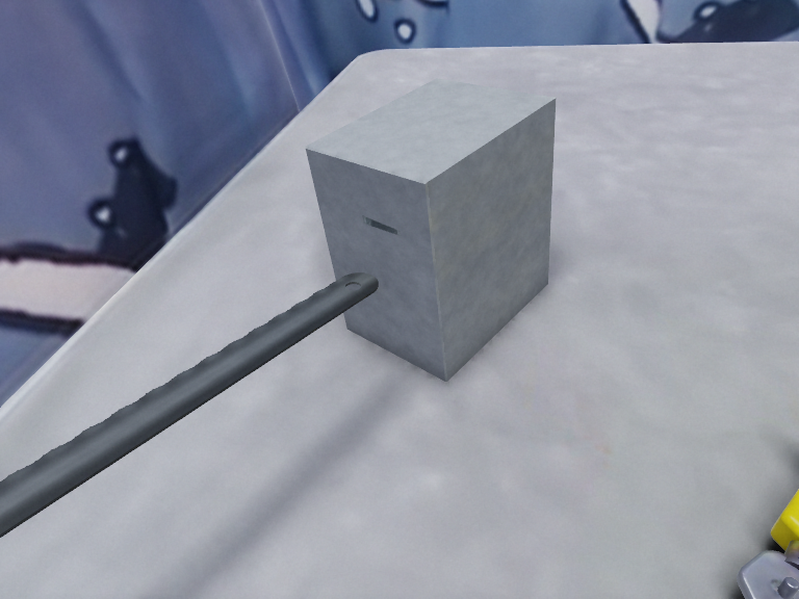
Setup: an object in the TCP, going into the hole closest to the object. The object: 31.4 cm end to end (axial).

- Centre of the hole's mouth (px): [381, 227]
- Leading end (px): [371, 275]
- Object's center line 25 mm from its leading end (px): [298, 321]
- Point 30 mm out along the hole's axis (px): [297, 283]
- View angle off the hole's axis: 55°
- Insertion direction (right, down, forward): [0.66, -0.52, 0.54]
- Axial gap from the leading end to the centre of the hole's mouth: 13.8 mm
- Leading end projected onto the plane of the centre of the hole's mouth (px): [406, 249]
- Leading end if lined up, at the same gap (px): [345, 251]
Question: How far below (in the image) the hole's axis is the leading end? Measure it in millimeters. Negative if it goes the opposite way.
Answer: 8.9
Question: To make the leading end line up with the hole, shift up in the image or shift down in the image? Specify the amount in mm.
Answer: 8.9 mm up
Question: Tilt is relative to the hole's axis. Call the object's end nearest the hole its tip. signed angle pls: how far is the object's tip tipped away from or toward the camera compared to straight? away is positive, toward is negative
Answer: +7°
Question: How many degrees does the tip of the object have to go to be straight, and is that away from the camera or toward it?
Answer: 7°, toward the camera
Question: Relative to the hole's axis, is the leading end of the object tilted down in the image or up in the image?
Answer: Down
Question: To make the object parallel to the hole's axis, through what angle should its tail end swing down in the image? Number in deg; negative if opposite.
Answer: 3
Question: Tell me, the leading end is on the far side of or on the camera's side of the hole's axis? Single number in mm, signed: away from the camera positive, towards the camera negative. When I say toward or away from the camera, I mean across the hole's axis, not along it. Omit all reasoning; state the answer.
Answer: -3.6
